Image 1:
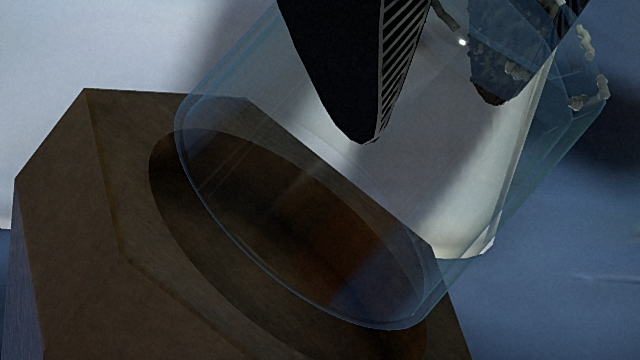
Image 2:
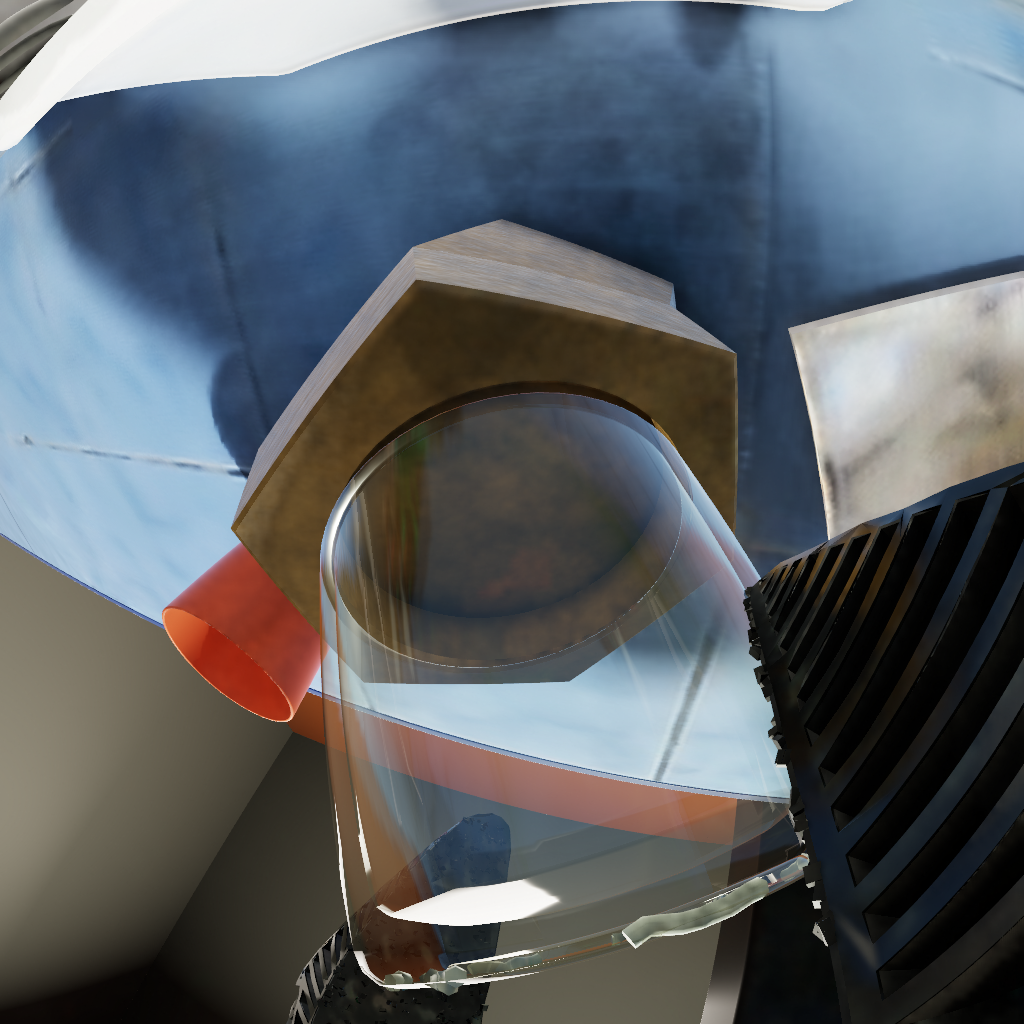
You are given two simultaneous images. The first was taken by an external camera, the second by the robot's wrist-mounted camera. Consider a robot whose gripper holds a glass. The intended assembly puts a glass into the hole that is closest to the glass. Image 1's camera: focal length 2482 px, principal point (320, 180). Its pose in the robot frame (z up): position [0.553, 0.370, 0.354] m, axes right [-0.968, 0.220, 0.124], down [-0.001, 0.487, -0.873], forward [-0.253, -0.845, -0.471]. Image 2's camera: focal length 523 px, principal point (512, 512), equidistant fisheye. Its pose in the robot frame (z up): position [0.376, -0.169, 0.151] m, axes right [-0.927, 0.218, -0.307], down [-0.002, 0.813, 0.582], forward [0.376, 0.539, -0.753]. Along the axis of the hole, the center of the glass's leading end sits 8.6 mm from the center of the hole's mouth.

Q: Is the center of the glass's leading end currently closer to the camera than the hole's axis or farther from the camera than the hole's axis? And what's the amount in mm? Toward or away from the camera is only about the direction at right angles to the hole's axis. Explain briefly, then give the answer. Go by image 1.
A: Image 1: leading end at (305, 207), hole at (290, 249)
Image 2: leading end at (516, 565), hole at (519, 551)
Let g be the gap along the axis, d the offset away from image 1's camera, and s the offset to the right in image 1
s ≈ -3.6 mm
In image 1 it looks 9.4 mm out along the axis: 0.9 g + 0.44 d = 9.4
In image 2 it looks 2.5 mm out along the axis: 0.71 g - 0.61 d + 0.36 s = 2.5
Solving: g = 8.6 mm, d = 3.8 mm
So: 3.8 mm farther

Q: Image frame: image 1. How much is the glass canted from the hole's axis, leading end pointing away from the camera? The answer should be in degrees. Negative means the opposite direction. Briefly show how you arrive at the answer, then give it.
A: If it were straight, the glass would be seen about 65° from end-on
It's seen about 64° from end-on
Its rear end leans 65 - 64 = 1° closer to the camera, so its leading end points farther from the camera
So: +1

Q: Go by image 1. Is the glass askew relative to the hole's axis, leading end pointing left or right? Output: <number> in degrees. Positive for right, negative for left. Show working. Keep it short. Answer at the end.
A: Leading end at (305, 207)
50 mm back along its center line: (442, 55)
If it were straight, that would be at (437, 49)
The difference has a component of 6.9 px right
At about 4.55 px/mm, that's 6.9 / 4.55 = 1.5 mm
Its rear end leans asin(1.5 / 50) = 2° that way, so its leading end points left
So: -2

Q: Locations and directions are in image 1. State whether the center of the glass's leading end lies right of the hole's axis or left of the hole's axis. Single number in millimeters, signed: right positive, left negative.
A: -3.6
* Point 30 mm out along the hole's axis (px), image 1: (368, 157)
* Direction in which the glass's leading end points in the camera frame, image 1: [-0.60, 0.67, 0.43]
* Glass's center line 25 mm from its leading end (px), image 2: (550, 673)
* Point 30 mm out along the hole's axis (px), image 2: (553, 668)
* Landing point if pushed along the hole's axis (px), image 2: (508, 535)
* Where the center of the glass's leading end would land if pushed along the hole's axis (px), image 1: (283, 233)

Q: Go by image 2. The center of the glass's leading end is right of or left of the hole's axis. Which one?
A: Left

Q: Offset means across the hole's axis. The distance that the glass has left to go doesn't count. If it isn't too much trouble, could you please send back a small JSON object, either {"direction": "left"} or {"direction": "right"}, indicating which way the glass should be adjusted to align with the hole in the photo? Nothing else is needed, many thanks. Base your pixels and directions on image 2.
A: {"direction": "right"}
